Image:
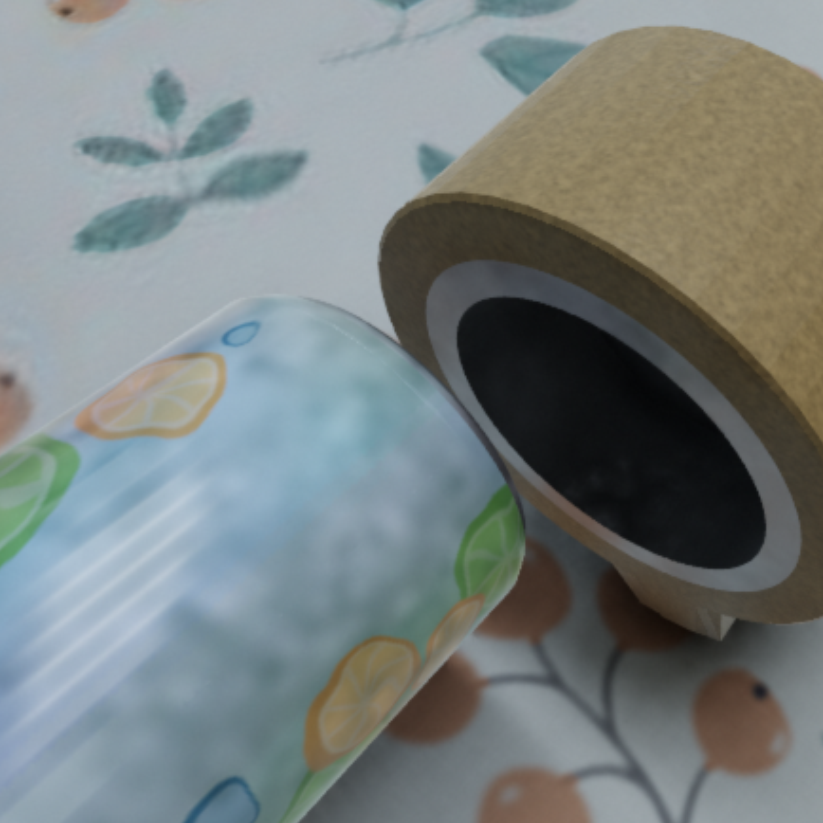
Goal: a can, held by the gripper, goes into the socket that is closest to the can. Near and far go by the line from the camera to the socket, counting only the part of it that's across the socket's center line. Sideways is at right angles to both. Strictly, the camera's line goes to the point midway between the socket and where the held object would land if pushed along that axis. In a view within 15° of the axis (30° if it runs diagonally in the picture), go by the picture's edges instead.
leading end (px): [396, 440]
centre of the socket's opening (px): [606, 447]
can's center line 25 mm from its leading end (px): [267, 551]
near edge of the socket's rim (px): [682, 389]
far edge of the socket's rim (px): [553, 488]
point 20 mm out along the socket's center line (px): [527, 543]
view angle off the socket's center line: 65.3°
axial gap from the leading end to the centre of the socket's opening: 17.2 mm
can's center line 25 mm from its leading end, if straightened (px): [276, 564]
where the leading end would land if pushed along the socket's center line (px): [469, 364]
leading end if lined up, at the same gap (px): [538, 529]

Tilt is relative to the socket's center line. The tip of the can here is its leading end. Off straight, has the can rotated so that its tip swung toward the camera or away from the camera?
Away from the camera

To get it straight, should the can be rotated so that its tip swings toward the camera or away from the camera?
Toward the camera

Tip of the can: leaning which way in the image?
Right
